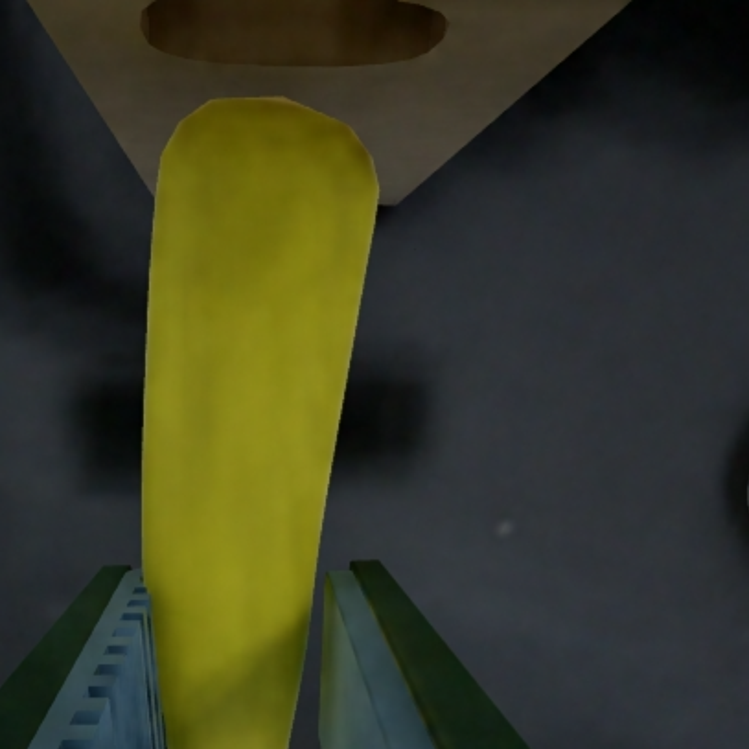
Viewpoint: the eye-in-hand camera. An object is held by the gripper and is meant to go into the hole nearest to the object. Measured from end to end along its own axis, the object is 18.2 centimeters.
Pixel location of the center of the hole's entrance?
[292, 33]
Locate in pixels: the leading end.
[263, 95]
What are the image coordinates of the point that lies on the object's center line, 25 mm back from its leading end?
[246, 422]
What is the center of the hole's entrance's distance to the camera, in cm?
7.4 cm
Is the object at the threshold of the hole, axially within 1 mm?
No
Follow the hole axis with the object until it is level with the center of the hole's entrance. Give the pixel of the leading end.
[265, 42]
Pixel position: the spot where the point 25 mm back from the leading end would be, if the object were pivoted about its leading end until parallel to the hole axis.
[251, 422]
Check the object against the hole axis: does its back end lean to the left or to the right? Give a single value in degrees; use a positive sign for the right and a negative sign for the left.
-1
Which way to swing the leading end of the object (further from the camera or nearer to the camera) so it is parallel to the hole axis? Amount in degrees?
0 degrees
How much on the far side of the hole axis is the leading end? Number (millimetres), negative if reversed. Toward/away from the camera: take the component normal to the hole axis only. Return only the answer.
1.9
